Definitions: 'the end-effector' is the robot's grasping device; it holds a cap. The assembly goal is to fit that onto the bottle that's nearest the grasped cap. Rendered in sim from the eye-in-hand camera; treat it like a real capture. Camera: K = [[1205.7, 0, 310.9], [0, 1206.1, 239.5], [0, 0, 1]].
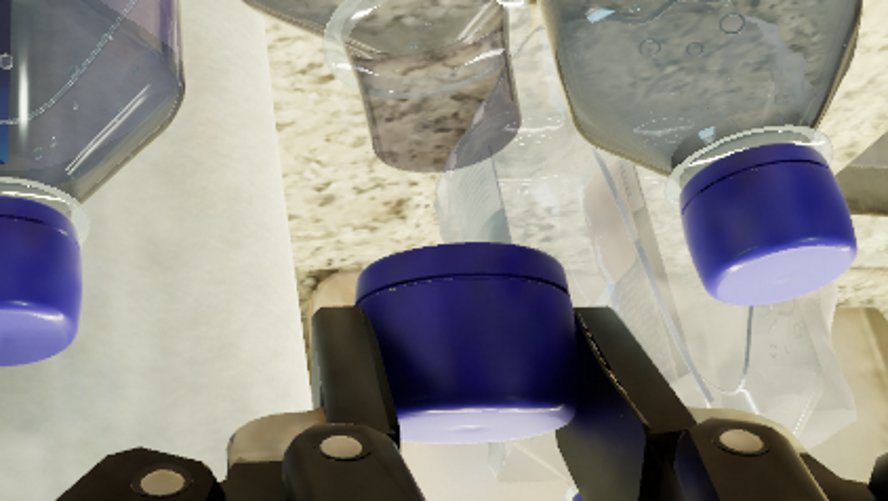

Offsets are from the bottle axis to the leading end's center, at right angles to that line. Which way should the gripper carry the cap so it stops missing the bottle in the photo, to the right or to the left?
It should carry it to the right.
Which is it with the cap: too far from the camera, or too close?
Too close to the camera, 2 mm.
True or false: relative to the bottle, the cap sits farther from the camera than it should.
False
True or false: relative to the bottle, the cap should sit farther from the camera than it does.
True
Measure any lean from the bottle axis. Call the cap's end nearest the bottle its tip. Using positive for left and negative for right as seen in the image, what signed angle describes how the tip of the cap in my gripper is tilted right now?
-7°
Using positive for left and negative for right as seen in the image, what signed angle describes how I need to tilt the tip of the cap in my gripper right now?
7°
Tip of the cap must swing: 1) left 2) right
1
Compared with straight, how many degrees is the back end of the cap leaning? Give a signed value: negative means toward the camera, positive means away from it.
+8°
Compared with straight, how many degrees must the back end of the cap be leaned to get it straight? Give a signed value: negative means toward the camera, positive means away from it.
-8°
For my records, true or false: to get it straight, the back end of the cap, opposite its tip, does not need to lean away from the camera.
True
